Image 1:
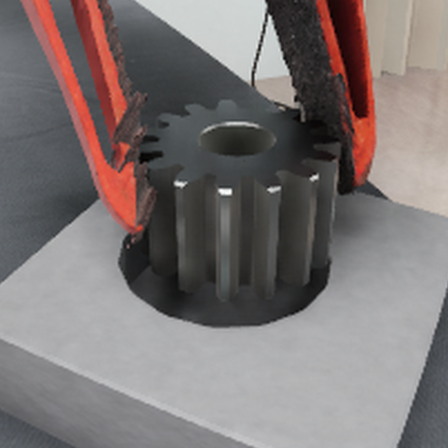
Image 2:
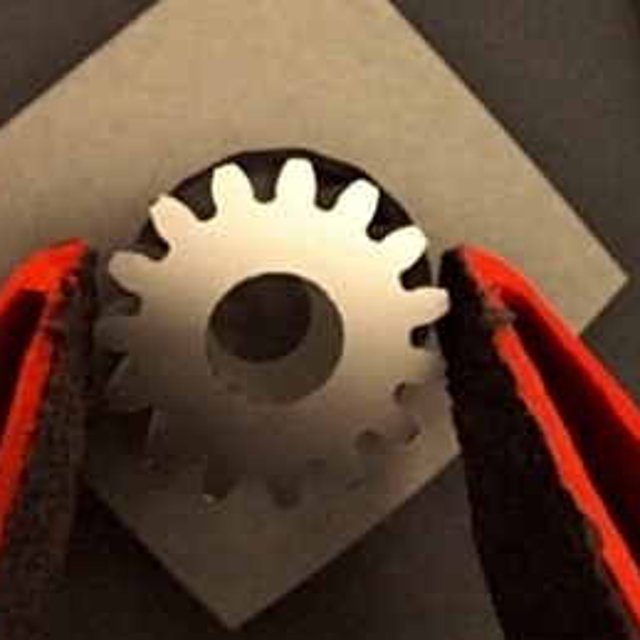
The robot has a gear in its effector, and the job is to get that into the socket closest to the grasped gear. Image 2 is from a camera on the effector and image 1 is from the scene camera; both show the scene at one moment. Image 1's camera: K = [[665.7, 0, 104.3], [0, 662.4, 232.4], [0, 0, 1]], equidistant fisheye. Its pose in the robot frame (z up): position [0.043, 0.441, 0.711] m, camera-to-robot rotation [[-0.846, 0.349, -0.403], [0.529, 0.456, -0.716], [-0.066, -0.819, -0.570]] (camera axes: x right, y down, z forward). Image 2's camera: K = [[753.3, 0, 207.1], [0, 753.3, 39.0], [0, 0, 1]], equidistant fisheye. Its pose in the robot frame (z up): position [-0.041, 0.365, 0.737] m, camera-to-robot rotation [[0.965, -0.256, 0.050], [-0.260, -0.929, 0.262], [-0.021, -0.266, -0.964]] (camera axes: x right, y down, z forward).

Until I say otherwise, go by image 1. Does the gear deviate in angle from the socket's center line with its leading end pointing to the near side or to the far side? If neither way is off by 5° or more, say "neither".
neither
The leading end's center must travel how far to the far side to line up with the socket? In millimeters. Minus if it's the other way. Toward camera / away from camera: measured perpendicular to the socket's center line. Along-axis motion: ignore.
-2.7
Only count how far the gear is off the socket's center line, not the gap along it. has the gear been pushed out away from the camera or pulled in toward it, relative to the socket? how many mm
pushed out away from the camera, 2.7 mm
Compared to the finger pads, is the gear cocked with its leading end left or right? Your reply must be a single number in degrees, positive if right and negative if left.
0
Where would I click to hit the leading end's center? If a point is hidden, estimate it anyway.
(236, 241)
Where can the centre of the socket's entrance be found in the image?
(225, 255)
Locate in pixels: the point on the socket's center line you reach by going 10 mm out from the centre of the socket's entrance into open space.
(227, 217)
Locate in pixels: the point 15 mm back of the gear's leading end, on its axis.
(236, 182)
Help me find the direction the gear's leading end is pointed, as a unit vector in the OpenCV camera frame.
[0.10, 0.83, 0.55]
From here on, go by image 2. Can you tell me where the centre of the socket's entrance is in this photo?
(280, 301)
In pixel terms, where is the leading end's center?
(259, 312)
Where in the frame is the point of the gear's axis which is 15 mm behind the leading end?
(268, 326)
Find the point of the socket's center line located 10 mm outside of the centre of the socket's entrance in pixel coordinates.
(285, 307)
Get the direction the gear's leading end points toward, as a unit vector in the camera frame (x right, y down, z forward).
[0.00, 0.24, 0.97]
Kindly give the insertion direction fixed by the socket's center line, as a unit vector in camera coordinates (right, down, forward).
[0.02, 0.27, 0.96]
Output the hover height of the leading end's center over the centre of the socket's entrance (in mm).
1.9
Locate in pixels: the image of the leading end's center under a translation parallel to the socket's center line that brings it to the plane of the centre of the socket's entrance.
(259, 311)
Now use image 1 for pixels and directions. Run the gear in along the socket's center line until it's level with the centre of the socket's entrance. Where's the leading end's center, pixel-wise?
(235, 248)
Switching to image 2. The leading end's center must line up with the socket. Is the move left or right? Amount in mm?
3.2 mm right
